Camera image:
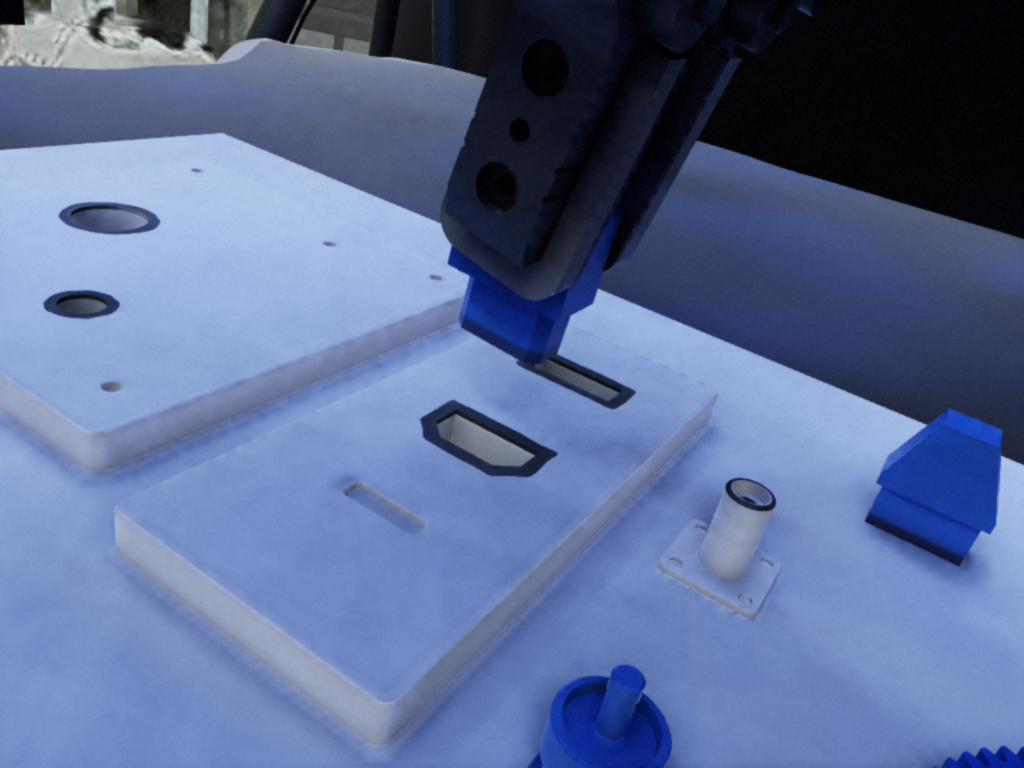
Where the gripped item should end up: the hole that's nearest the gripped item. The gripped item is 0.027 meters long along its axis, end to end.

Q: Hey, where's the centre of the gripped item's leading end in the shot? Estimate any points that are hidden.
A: (504,338)

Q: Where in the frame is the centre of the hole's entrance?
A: (481,439)

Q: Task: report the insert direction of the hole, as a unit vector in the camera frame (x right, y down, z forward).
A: [-0.20, 0.86, 0.46]

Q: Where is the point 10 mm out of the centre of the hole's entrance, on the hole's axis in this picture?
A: (492,391)

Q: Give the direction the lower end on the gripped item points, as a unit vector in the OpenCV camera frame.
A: [-0.26, 0.82, 0.51]

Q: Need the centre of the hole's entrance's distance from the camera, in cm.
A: 14.7 cm

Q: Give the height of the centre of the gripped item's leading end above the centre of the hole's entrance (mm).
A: 20

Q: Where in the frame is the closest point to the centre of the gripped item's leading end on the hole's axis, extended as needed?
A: (504,339)

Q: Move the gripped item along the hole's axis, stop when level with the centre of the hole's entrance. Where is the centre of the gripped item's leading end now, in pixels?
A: (482,438)

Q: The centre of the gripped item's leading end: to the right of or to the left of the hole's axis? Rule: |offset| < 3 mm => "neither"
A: neither

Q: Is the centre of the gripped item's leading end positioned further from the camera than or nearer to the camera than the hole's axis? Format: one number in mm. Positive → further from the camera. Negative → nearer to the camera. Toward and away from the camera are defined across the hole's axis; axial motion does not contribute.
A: 0

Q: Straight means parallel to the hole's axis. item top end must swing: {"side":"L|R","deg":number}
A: {"side":"L","deg":3.6}

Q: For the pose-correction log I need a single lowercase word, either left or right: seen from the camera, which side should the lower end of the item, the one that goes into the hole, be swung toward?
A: right

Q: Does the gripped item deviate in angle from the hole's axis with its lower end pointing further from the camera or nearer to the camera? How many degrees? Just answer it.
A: 3.2 degrees further

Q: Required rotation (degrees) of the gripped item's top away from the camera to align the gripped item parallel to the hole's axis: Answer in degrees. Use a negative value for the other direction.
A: 3.2
